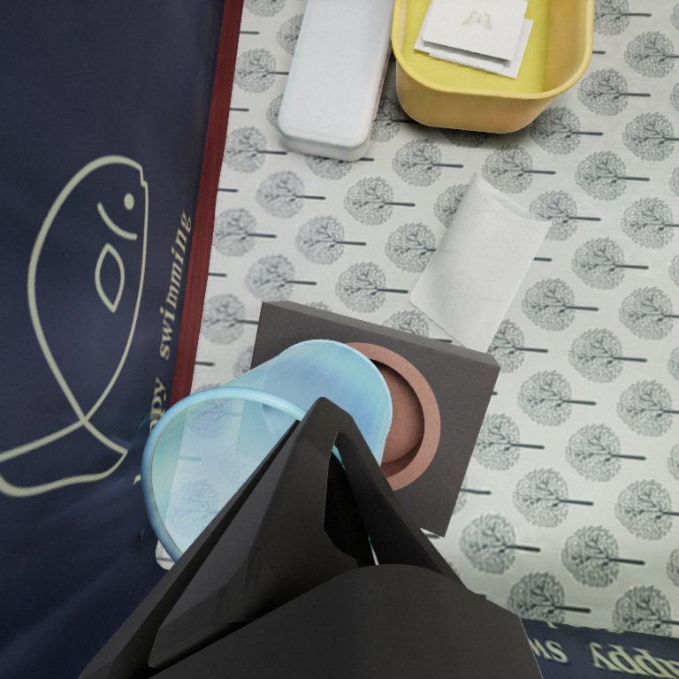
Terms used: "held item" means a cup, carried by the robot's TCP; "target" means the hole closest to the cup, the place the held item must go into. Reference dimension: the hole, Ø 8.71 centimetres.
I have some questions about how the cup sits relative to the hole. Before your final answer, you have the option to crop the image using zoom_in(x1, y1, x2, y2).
zoom_in(200, 220, 520, 540)
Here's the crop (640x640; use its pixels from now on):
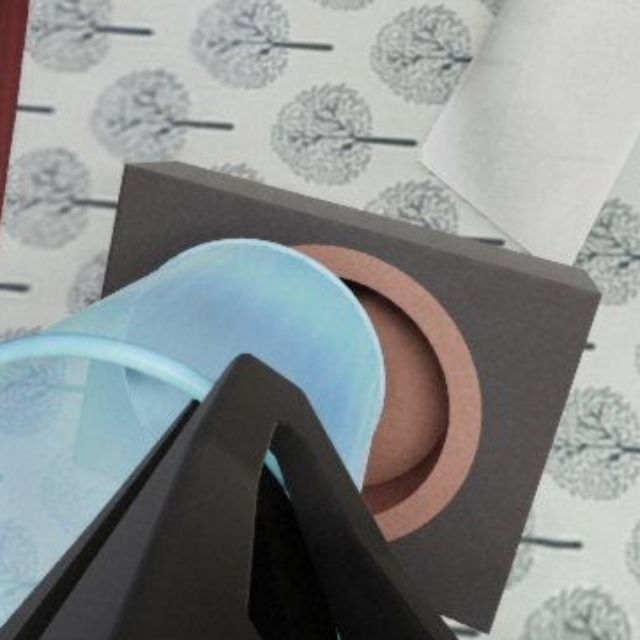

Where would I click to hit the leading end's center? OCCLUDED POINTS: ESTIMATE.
[248, 370]

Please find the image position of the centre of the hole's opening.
[318, 399]

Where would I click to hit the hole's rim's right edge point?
[449, 414]

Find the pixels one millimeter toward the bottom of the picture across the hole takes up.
2.8

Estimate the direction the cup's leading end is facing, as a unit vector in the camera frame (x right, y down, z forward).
[0.24, -0.20, 0.95]

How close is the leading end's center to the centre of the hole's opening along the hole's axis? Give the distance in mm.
24 mm

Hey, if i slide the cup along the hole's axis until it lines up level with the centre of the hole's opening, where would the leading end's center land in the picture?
[272, 349]

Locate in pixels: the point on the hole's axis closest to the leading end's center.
[299, 427]

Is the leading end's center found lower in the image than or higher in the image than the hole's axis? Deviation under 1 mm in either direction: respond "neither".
Higher

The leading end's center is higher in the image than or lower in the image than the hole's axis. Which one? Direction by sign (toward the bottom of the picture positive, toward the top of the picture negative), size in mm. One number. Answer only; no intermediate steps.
-16

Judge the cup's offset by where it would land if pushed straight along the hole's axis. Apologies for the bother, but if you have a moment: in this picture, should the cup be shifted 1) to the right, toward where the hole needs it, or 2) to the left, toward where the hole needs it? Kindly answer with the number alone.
1

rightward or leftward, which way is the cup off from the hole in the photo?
leftward

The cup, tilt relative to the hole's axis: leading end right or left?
Left

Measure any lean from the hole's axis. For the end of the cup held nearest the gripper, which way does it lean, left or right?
right

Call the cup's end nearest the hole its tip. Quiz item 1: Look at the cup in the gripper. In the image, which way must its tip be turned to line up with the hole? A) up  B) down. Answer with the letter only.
B

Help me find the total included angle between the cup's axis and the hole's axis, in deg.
5
